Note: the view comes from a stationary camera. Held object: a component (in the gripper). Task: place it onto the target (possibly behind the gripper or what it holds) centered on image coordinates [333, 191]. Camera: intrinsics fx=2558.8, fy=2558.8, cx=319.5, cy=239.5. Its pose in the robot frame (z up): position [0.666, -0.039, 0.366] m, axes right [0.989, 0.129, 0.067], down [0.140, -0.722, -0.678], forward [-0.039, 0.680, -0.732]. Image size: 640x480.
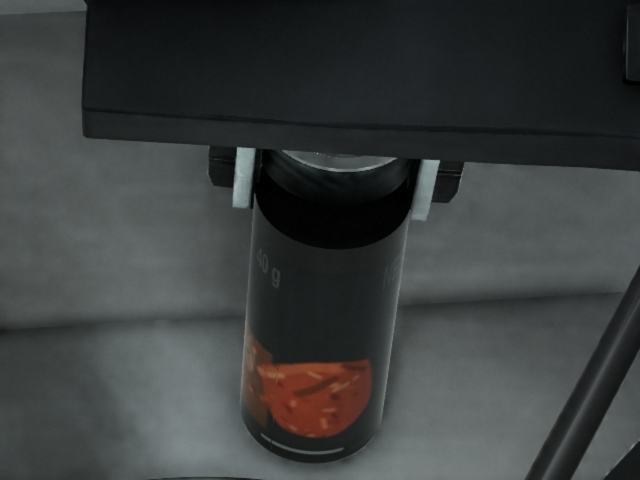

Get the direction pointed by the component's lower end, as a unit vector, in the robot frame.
[-0.01, -0.01, -1.00]
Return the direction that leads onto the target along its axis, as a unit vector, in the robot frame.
[0.00, 0.00, -1.00]
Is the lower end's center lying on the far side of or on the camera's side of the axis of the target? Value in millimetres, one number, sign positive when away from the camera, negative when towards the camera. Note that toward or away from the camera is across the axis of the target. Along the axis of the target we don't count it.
12
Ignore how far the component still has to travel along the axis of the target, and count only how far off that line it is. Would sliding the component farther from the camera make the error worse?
Yes
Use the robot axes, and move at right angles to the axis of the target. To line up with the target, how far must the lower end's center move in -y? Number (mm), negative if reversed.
12
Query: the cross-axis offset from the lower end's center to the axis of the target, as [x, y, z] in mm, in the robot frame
[1.1, -11.5, 0.0]
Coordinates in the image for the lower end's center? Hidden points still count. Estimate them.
(335,149)
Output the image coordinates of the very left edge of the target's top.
(254,183)
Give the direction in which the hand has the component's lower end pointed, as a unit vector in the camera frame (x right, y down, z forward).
[-0.08, 0.68, 0.73]
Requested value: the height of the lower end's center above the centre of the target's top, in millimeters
4 mm
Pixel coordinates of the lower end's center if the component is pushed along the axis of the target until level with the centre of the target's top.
(334,159)
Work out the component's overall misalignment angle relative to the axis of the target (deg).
1 degree
